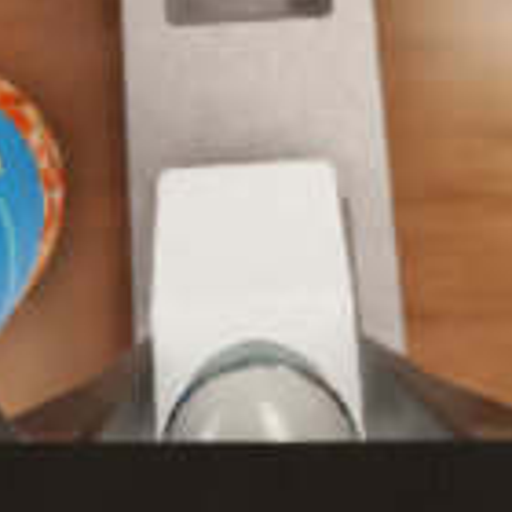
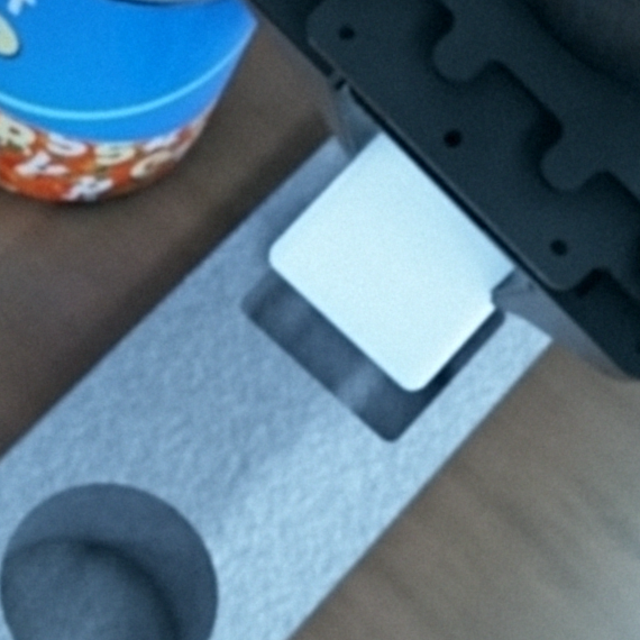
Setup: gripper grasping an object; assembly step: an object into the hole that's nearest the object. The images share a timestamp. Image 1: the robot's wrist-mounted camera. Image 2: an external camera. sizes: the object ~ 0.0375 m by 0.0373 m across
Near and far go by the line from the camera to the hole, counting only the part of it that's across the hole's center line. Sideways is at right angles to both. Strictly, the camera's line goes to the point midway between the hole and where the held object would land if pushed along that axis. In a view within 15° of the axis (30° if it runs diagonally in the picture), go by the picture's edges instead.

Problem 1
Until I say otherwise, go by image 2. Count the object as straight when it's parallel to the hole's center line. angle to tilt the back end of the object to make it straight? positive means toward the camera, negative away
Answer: -5°

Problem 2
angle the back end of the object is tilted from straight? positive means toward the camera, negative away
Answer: +5°

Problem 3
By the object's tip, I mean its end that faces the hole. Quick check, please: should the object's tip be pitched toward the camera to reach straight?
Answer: Yes

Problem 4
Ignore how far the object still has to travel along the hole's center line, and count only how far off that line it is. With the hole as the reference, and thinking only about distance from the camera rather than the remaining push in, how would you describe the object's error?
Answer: Further from the camera than the target

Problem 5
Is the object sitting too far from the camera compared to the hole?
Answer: Yes

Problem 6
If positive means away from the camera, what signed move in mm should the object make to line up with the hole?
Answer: -9.4 mm

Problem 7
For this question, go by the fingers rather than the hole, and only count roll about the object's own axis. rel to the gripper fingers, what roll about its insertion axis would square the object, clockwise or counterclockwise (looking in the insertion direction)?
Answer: clockwise

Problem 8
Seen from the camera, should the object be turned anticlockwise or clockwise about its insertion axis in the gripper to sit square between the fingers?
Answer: Clockwise

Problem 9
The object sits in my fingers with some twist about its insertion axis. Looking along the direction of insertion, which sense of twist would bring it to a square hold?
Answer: Clockwise
